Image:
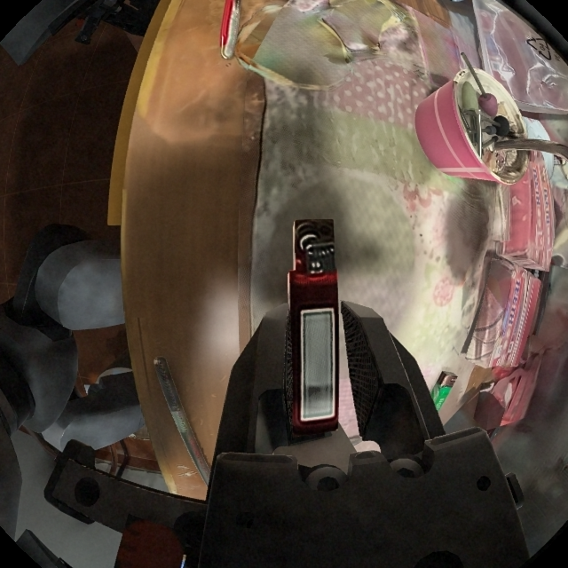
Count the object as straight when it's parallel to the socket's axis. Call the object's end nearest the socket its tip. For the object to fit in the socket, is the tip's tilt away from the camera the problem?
No
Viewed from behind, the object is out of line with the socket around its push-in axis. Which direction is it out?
Clockwise
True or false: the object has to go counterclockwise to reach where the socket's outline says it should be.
True.
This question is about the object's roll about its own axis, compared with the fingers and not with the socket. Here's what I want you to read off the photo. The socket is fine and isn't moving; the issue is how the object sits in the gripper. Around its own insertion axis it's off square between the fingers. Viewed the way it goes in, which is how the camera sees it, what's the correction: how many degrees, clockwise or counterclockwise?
6.9 degrees clockwise
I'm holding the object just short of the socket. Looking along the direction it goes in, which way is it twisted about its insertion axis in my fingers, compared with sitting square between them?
Counterclockwise
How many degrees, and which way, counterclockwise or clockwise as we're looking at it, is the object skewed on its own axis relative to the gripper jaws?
6.9 degrees counterclockwise
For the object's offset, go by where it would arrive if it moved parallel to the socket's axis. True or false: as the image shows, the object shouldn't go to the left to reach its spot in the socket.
False
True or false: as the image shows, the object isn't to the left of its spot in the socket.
True
